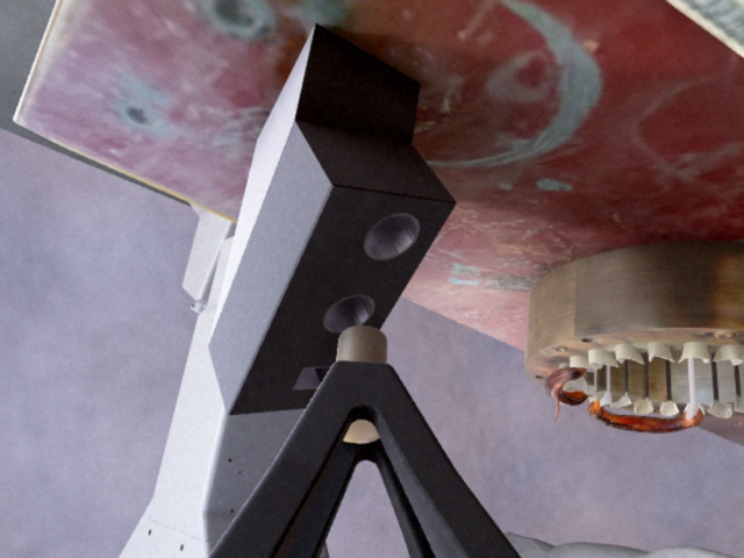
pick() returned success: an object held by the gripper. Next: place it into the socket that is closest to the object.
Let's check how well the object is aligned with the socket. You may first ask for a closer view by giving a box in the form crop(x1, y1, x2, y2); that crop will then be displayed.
crop(230, 260, 460, 490)
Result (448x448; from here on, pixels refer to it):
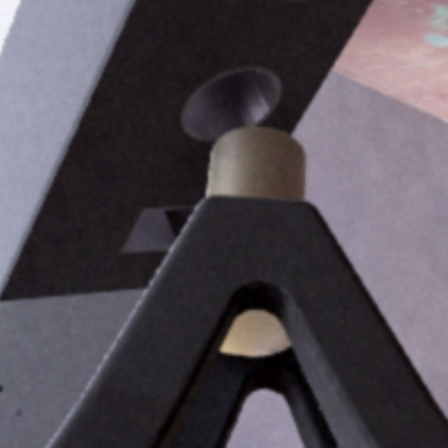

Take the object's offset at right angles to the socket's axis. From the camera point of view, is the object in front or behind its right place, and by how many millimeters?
In front, 2.1 mm

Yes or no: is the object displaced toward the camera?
Yes

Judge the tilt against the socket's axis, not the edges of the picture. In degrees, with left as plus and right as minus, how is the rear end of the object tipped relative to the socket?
+24°

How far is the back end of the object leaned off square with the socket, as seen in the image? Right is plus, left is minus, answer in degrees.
-24°

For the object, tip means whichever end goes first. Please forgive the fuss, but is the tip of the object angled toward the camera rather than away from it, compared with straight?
No

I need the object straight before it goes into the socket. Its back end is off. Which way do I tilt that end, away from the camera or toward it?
Away from the camera.
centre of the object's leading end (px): (258, 156)
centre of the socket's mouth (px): (232, 105)
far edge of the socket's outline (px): (244, 129)
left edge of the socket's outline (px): (188, 126)
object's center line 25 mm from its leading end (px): (246, 314)
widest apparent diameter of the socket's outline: 96 px
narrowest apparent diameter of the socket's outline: 56 px
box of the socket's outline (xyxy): [186, 71, 276, 137]
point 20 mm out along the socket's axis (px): (284, 211)
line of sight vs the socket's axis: 54°
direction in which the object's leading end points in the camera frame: [0.05, -0.70, 0.71]
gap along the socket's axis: 11.6 mm
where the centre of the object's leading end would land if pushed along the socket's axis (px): (229, 96)
